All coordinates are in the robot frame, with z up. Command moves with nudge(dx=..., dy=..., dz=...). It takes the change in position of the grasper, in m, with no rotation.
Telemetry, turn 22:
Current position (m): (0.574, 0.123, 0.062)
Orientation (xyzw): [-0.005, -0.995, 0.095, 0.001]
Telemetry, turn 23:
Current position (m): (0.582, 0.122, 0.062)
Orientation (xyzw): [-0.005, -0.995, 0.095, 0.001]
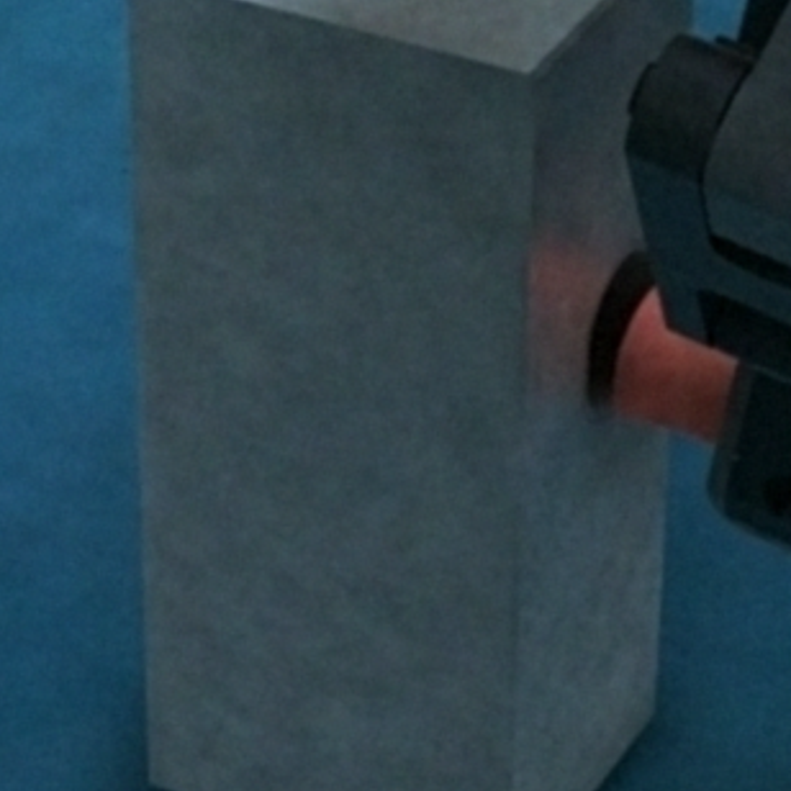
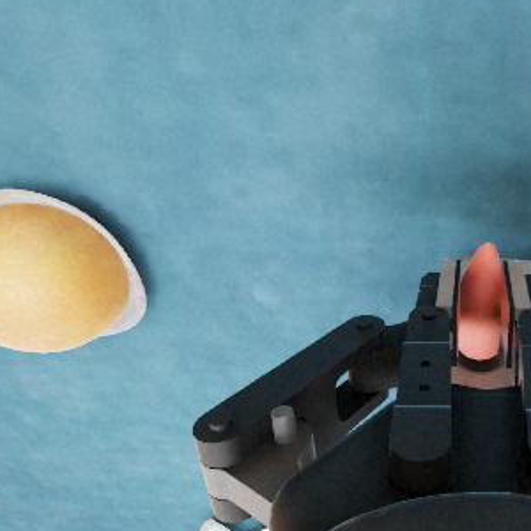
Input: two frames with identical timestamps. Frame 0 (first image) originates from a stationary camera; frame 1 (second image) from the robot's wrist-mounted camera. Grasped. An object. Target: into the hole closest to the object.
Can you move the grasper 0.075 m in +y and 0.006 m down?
nudge(dx=0.000, dy=0.075, dz=-0.006)
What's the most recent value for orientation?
[-0.005, -0.995, 0.095, 0.001]
